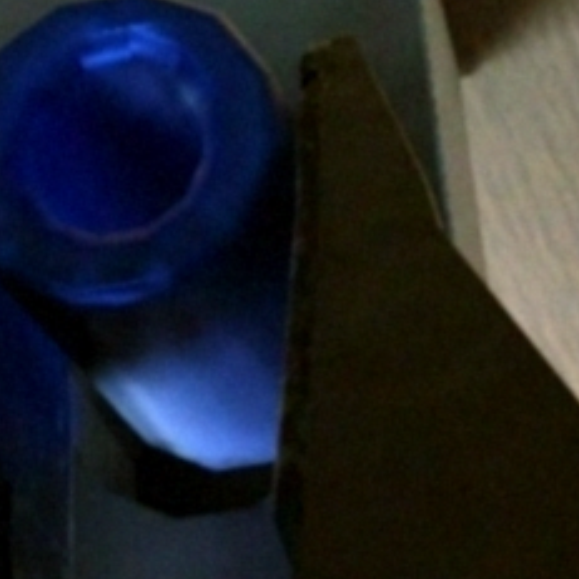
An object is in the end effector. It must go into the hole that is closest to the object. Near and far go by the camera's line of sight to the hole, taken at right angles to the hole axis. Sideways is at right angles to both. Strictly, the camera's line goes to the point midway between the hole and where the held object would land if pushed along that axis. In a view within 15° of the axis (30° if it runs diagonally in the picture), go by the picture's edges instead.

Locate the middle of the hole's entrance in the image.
[203, 377]
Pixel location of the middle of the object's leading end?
[243, 333]
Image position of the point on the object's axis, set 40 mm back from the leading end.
[115, 149]
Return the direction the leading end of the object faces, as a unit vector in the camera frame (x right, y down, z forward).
[0.20, 0.42, 0.88]
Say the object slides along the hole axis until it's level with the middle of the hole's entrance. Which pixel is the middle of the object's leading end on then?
[252, 350]
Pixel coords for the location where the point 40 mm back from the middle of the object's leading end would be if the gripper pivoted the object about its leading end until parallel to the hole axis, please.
[127, 97]
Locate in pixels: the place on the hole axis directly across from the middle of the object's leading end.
[194, 360]
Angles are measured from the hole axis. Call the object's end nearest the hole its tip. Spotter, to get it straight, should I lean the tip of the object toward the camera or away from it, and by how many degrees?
Toward the camera, 4°
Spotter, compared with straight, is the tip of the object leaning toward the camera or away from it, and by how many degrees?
Away from the camera, 4°
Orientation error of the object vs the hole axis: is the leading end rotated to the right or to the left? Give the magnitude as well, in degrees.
right, 3°
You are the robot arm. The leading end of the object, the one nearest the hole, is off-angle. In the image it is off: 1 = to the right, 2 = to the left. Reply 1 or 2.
1
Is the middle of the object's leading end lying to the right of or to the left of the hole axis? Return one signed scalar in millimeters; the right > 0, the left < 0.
4.4
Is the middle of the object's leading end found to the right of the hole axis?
yes
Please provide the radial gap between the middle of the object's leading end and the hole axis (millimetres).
4.4 mm
